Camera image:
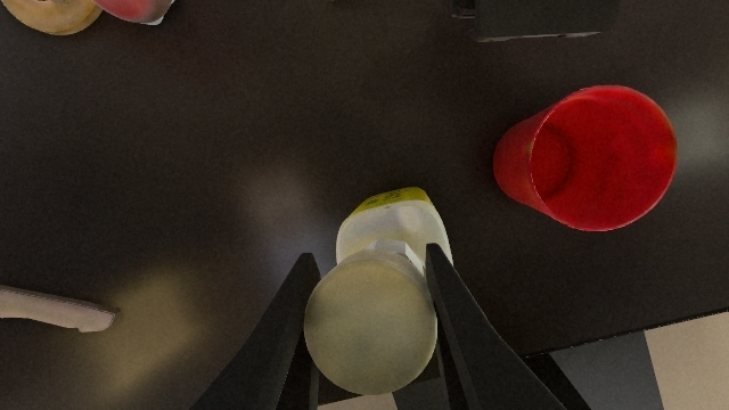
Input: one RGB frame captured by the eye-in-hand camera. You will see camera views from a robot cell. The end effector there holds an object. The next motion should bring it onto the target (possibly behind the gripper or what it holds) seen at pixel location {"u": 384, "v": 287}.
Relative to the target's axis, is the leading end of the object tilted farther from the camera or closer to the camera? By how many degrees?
farther, 8 degrees
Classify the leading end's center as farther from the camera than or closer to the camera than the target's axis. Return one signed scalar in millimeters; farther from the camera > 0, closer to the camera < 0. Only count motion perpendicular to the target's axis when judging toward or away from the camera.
0
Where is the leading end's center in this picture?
(375, 304)
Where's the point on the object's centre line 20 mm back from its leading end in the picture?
(369, 328)
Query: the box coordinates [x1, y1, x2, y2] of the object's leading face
[321, 249, 430, 359]
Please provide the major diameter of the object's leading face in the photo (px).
111 px
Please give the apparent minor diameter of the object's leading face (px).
108 px
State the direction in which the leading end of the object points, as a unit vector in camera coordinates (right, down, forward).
[0.11, 0.01, 0.99]
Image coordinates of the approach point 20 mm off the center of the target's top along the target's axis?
(380, 312)
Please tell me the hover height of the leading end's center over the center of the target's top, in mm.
16 mm
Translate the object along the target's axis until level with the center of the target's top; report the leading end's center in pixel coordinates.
(379, 285)
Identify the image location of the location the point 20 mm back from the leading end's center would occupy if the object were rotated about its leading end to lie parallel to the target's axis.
(368, 338)
